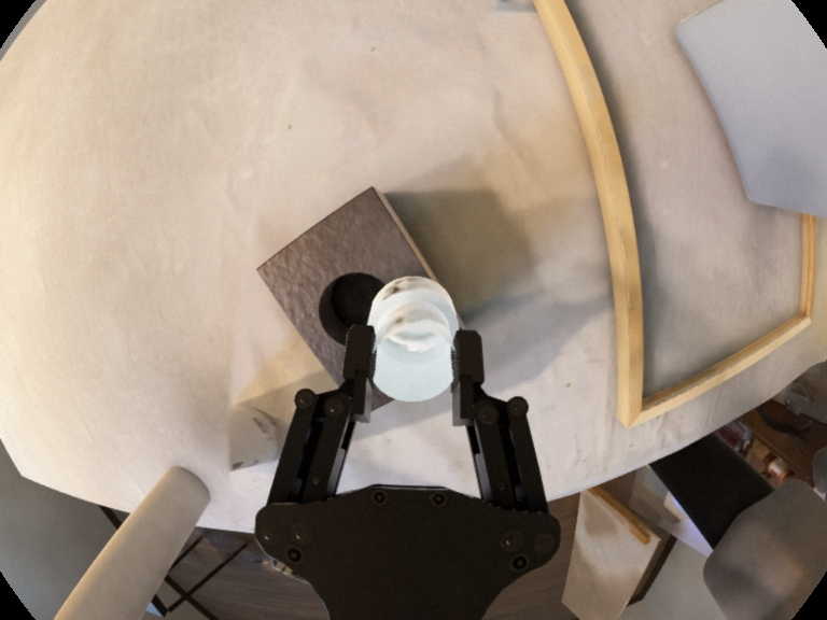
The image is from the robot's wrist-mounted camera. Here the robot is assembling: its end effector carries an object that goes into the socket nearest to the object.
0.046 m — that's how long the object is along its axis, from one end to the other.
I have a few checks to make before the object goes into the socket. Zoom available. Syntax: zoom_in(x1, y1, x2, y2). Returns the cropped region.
zoom_in(270, 180, 580, 490)
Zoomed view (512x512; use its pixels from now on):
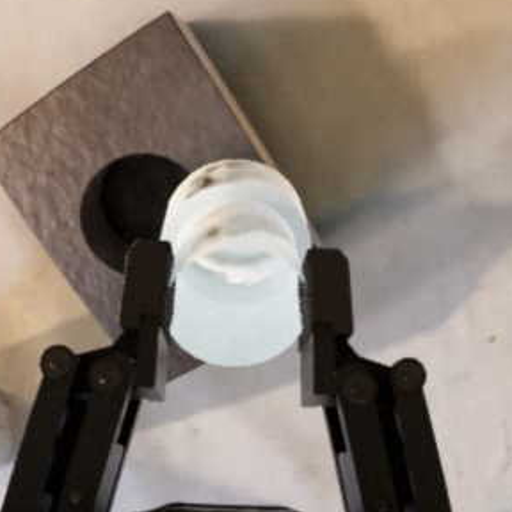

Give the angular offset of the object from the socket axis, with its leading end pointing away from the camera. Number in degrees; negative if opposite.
-7.7

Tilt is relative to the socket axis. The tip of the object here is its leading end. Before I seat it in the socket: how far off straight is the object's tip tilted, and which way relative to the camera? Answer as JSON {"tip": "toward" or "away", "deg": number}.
{"tip": "toward", "deg": 7.7}

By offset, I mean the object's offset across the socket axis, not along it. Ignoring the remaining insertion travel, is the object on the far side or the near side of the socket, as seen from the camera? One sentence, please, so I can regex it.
It is on the near side.

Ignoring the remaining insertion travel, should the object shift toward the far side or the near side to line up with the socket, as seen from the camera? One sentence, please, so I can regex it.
It should shift toward the far side.
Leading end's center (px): (234, 221)
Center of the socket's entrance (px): (142, 217)
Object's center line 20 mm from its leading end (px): (234, 254)
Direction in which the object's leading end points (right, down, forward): [0.00, -0.41, 0.91]
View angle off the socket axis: 18.8 deg
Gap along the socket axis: 10.5 mm
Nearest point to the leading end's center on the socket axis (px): (136, 227)
